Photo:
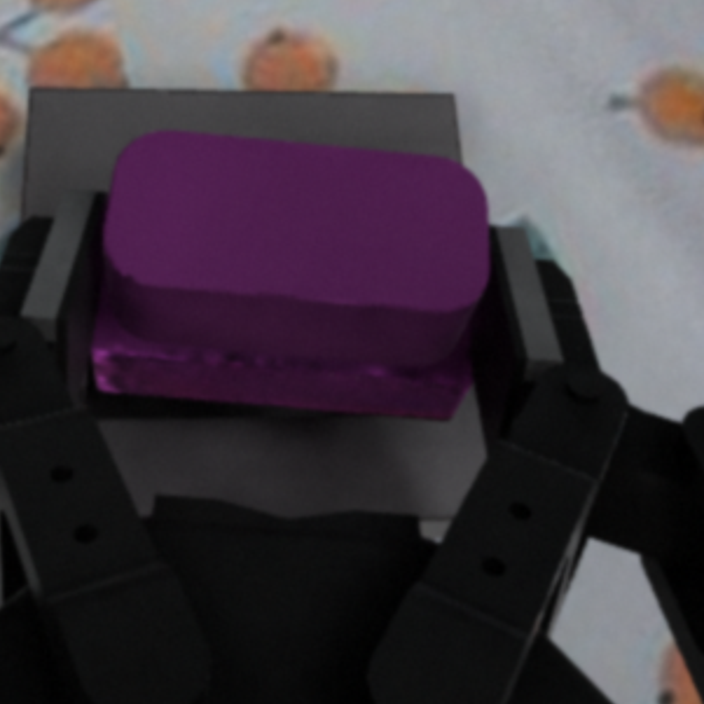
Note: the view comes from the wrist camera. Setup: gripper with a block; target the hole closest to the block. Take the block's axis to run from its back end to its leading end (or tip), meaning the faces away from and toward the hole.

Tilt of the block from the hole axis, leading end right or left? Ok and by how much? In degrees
3 degrees right

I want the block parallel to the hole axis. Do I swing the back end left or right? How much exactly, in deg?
3 degrees right

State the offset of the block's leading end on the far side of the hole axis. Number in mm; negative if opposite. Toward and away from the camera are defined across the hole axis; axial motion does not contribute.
-1.9

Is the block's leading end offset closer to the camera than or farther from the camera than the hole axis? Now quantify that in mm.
1.9 mm closer

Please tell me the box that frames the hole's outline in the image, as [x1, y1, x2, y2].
[81, 247, 428, 420]

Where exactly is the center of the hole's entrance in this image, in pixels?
[255, 329]

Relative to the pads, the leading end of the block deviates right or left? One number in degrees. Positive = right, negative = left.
-1

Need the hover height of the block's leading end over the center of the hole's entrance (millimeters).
13.9

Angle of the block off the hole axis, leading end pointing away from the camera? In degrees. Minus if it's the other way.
-5

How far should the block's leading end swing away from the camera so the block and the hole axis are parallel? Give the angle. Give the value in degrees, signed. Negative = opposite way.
+5

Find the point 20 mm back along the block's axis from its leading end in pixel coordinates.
[289, 276]

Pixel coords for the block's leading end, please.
[280, 323]

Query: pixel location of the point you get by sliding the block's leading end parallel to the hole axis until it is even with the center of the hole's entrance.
[273, 344]

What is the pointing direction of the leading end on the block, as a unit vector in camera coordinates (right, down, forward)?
[-0.08, 0.54, 0.84]

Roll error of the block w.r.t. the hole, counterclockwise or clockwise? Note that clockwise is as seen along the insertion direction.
Clockwise

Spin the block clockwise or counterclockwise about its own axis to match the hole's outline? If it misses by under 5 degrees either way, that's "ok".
Counterclockwise

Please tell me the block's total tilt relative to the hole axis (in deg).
6
